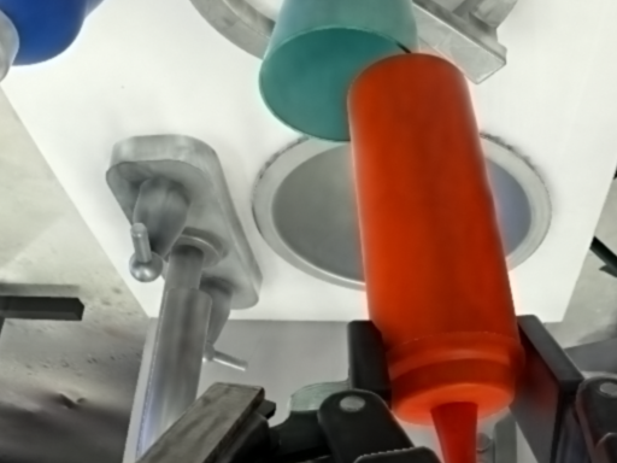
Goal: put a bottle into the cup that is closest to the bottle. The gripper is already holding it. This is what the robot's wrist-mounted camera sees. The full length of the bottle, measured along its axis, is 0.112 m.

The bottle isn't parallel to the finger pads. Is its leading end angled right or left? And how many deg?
1° left
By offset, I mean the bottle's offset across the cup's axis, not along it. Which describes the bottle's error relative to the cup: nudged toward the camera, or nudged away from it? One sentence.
It's nudged toward the camera.
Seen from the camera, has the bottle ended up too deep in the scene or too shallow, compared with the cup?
Too shallow
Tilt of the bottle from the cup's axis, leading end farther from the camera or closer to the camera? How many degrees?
0°
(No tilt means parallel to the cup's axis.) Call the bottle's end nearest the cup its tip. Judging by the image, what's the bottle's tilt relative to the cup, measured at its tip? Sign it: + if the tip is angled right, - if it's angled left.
-7°
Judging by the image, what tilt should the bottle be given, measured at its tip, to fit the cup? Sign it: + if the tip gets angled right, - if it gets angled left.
7°
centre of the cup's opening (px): (342, 88)
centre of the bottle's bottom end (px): (407, 95)
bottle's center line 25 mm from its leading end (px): (419, 163)
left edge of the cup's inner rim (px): (262, 86)
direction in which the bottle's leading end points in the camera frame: [-0.05, -0.87, 0.49]
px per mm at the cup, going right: 3.5
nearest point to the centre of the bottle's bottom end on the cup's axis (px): (341, 94)
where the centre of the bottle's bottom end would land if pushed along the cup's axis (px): (407, 89)
